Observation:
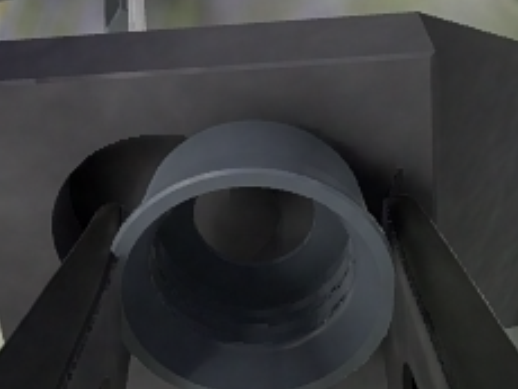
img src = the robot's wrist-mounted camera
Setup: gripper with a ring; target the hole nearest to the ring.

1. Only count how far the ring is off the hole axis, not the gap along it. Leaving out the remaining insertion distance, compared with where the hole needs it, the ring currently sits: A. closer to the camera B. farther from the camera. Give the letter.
A

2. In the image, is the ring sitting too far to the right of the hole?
Yes
